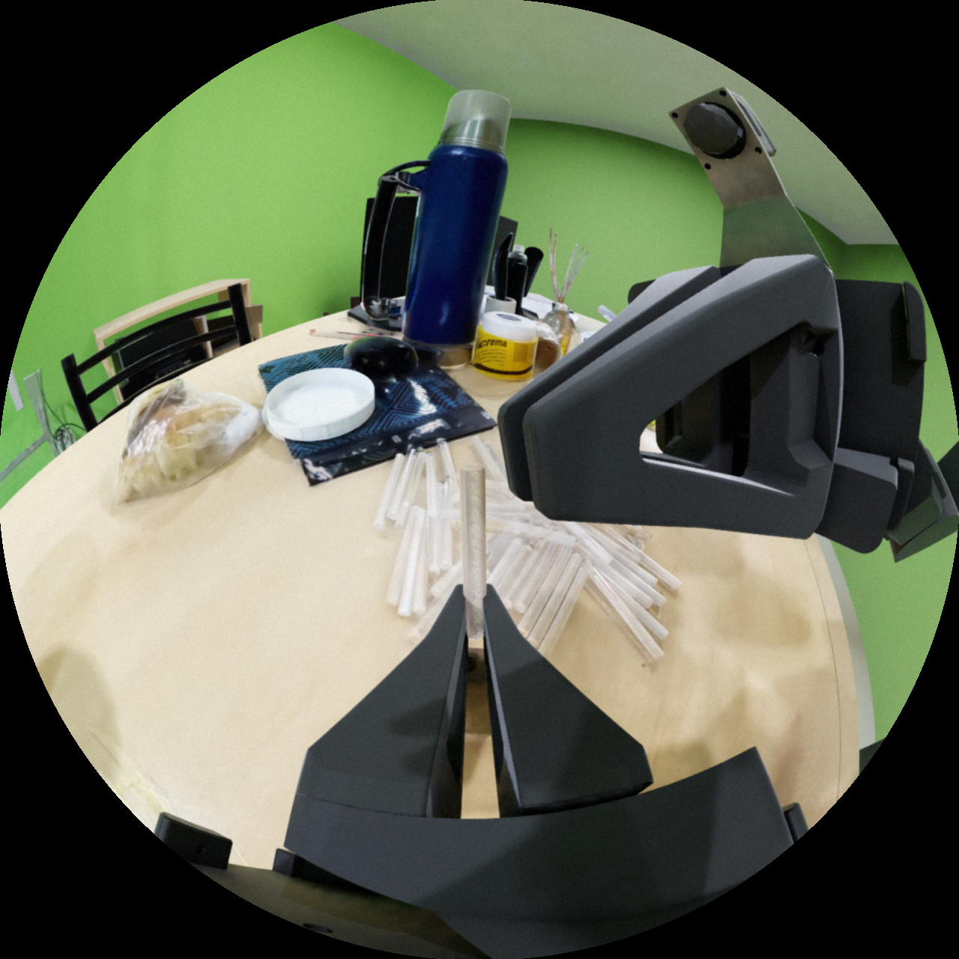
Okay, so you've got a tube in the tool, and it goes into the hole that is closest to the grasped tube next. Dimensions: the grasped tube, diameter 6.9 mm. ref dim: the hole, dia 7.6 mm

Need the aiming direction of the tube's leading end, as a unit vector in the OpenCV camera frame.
[0.02, 0.97, 0.23]
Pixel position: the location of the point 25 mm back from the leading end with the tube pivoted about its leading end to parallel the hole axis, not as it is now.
(476, 568)
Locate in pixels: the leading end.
(476, 633)
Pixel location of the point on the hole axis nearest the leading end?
(466, 633)
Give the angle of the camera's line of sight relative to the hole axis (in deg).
41
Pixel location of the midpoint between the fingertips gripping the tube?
(474, 597)
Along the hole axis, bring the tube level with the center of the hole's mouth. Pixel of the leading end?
(475, 663)
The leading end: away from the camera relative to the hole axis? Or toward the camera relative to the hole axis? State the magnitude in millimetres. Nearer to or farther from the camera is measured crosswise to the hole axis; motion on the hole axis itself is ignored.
0.4 mm away
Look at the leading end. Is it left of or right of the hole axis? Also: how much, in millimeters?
3.2 mm right
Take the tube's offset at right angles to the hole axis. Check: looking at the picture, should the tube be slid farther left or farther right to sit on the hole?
Farther left
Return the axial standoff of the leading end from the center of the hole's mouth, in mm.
15.2
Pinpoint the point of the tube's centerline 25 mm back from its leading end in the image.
(474, 565)
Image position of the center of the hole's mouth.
(466, 664)
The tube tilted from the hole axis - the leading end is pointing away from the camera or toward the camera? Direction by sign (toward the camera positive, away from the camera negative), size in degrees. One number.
4
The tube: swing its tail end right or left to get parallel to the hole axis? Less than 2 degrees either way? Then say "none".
none
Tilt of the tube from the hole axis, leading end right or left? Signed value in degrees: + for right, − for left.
1
